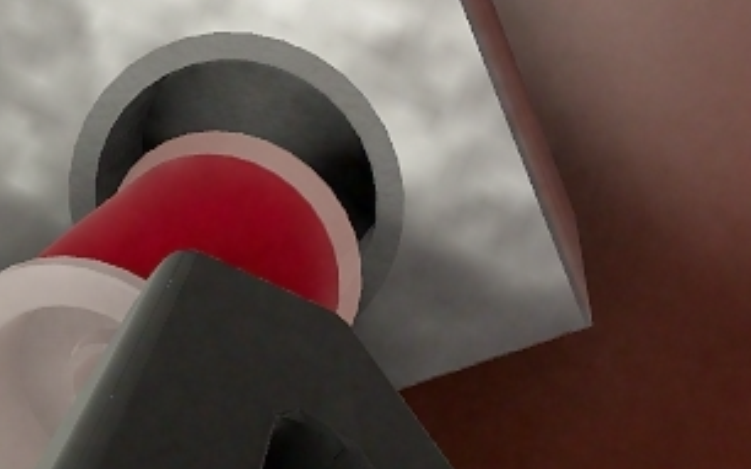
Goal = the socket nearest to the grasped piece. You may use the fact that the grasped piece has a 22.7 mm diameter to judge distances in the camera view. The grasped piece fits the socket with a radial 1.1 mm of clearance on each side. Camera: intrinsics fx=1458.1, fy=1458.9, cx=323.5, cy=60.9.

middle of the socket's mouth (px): (234, 200)
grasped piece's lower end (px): (235, 256)
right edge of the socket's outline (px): (377, 205)
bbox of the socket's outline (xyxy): [95, 59, 376, 336]
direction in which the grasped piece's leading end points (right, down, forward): [0.32, -0.28, 0.91]
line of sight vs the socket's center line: 19°
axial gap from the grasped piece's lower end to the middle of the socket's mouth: 4.9 mm
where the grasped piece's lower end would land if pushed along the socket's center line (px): (245, 239)
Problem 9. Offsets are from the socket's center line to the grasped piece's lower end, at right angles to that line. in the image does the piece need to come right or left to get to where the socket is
left
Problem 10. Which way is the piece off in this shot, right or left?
It's off to the right.
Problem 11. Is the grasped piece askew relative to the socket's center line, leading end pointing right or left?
right
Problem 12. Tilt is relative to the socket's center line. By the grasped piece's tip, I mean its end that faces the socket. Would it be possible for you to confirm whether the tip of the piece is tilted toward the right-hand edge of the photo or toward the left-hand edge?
It is tilted toward the right-hand edge.
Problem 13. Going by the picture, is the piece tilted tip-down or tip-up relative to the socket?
tip-up
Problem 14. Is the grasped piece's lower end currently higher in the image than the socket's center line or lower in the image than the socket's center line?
lower
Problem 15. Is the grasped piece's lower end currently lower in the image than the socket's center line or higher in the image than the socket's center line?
lower
